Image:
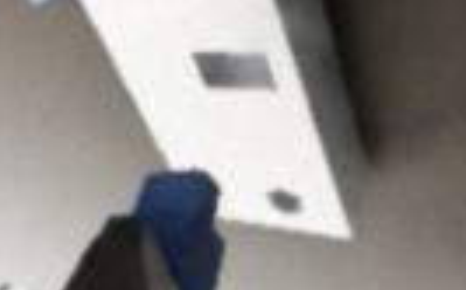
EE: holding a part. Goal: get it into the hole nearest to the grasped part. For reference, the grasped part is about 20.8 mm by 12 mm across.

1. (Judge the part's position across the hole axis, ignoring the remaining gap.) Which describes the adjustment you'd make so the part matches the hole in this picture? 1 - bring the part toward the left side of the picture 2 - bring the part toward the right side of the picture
1

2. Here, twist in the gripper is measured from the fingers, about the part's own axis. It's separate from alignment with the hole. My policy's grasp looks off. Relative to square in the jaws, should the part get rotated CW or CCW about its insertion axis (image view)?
CCW

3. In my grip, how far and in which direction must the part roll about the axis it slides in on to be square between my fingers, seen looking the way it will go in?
7° counterclockwise

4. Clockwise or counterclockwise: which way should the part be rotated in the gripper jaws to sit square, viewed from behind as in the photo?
Counterclockwise

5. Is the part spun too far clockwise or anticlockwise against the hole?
anticlockwise

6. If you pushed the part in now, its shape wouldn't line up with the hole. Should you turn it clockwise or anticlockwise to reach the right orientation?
Turn it clockwise.

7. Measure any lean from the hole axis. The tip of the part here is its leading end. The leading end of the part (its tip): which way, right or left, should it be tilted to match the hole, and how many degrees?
Right, 11°
